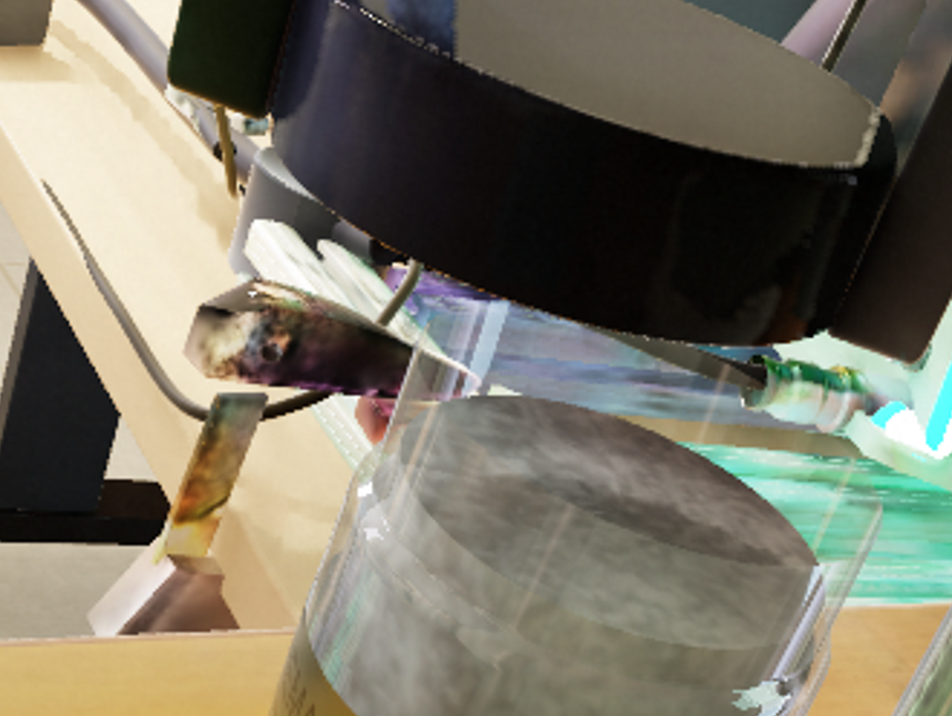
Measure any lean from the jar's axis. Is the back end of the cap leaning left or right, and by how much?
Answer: Left, 3°
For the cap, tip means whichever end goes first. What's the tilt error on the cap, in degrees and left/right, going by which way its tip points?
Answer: 3° right
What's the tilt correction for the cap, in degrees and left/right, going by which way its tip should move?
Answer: 3° left
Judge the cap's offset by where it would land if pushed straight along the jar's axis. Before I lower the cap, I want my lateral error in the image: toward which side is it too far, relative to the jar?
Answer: The left.
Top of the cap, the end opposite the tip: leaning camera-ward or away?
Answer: Camera-ward
